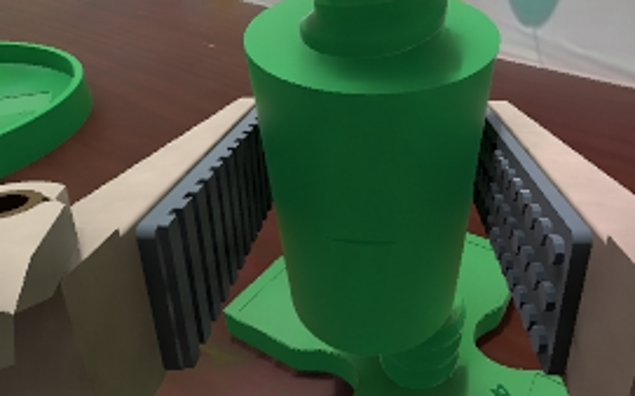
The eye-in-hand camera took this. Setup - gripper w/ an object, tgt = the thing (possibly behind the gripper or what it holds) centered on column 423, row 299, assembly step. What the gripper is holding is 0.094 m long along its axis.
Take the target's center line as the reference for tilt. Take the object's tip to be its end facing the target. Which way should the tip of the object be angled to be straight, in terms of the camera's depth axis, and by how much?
Toward the camera, 7.0°
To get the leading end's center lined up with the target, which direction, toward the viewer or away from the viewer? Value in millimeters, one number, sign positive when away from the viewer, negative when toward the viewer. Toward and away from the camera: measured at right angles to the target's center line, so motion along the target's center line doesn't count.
+5.8
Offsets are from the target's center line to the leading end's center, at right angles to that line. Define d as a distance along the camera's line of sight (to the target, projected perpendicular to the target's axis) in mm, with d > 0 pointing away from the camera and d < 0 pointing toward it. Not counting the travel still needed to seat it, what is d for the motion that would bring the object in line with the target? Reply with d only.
5.8
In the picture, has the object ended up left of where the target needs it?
Yes
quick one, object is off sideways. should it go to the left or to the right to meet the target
to the right
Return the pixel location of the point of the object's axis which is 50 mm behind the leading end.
(372, 115)
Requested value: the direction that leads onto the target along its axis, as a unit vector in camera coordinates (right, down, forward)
[-0.02, 0.83, 0.56]
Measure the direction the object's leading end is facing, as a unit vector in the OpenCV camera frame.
[0.00, 0.75, 0.66]
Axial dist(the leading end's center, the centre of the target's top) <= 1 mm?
No
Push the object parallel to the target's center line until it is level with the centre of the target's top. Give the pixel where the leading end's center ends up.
(372, 311)
